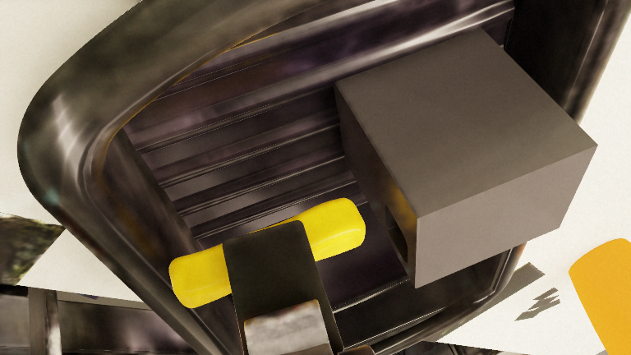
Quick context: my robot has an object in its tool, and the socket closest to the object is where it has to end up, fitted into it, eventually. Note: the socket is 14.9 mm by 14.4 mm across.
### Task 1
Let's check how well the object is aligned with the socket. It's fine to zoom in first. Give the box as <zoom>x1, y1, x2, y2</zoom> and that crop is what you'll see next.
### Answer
<zoom>260, 110, 430, 280</zoom>
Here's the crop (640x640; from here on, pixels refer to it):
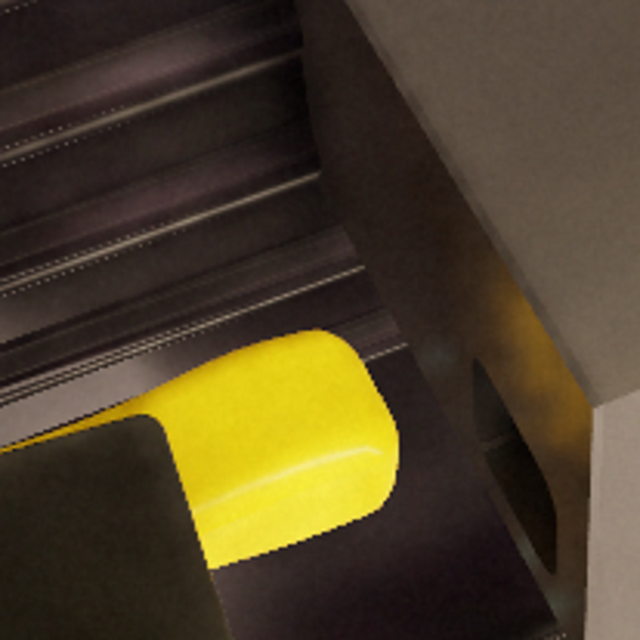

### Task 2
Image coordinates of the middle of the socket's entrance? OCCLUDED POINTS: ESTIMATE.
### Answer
[514, 468]

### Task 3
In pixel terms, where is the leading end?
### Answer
[379, 408]

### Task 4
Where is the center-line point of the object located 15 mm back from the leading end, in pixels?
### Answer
[191, 479]

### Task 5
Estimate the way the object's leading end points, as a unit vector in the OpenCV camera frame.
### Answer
[0.93, -0.33, 0.16]

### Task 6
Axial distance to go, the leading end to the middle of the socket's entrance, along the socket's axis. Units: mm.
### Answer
8 mm

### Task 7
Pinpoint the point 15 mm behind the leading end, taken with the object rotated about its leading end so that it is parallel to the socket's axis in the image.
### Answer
[191, 483]

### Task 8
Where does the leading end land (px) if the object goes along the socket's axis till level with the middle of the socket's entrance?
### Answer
[480, 367]

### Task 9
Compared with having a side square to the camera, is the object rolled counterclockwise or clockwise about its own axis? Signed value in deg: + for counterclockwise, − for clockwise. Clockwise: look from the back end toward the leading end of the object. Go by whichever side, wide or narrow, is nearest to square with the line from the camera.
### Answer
25

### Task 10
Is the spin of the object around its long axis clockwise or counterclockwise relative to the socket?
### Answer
clockwise

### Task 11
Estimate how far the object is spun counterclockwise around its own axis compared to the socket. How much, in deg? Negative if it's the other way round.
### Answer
-6

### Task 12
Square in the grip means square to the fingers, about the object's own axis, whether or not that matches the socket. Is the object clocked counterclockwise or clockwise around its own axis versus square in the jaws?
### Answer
clockwise

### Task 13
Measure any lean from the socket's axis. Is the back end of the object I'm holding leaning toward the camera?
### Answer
Yes.

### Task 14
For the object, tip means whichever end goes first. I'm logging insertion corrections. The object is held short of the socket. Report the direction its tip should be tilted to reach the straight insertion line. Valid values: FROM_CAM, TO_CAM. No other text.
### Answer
TO_CAM

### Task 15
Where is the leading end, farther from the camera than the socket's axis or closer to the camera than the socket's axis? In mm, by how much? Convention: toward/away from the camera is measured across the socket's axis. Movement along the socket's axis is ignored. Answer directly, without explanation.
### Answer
closer, 3 mm

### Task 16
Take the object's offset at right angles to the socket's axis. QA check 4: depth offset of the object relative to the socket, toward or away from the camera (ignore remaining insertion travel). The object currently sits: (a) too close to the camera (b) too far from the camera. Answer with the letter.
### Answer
a
